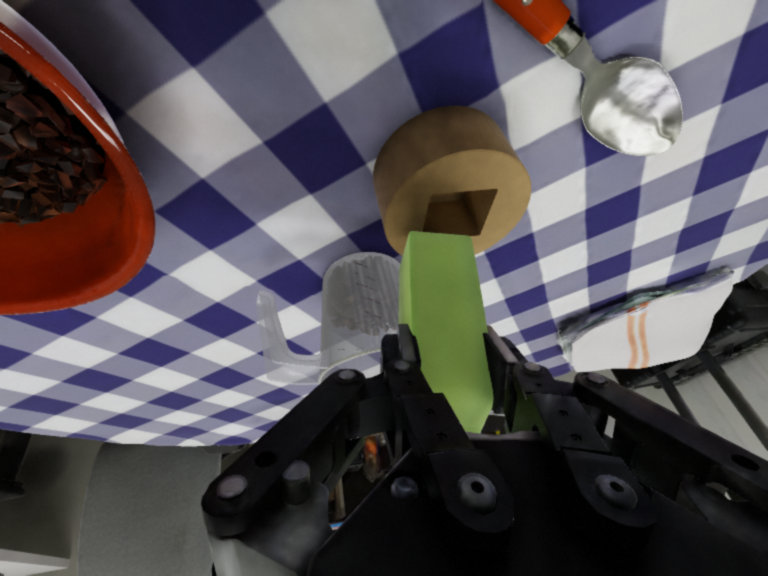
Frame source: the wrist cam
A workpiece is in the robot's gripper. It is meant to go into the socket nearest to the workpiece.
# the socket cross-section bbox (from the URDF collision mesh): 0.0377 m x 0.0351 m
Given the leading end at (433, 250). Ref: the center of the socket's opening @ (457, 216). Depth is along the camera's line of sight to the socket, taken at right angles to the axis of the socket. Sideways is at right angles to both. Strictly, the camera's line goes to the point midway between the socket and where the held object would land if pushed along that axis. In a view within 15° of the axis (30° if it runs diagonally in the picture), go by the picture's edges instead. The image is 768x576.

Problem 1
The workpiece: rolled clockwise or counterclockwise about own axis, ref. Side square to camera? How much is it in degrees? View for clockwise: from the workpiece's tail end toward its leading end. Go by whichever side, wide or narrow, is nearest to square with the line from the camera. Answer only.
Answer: Clockwise, 17°

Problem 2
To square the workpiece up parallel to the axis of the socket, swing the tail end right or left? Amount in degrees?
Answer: Right, 10°

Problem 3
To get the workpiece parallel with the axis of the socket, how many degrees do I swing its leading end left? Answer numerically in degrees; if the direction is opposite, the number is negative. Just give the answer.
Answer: +10

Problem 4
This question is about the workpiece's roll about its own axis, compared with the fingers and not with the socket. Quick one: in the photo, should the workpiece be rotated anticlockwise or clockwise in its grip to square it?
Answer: It should be rotated anticlockwise in its grip.

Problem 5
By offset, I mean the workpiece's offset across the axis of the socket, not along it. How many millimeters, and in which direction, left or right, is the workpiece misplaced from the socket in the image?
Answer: 18 mm, left

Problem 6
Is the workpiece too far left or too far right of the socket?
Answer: left

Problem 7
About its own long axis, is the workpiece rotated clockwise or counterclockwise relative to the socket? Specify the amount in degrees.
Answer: Clockwise, 5°

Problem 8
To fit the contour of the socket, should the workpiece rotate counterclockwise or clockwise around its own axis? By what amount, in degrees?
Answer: Counterclockwise, 5°

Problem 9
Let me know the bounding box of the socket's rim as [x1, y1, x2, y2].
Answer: [420, 188, 498, 241]

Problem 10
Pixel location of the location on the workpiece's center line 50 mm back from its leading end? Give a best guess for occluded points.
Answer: (441, 334)

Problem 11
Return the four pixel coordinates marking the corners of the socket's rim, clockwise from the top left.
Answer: (429, 194), (498, 188), (481, 235), (420, 241)

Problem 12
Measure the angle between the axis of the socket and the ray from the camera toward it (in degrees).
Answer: 48°

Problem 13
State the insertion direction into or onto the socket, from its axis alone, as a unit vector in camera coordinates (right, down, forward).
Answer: [-0.17, -0.80, 0.57]

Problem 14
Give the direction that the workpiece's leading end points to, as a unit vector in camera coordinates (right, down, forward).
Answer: [0.00, -0.83, 0.56]

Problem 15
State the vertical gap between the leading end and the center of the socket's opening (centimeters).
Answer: 1.9 cm

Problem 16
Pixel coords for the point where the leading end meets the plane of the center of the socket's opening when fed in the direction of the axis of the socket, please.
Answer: (424, 224)
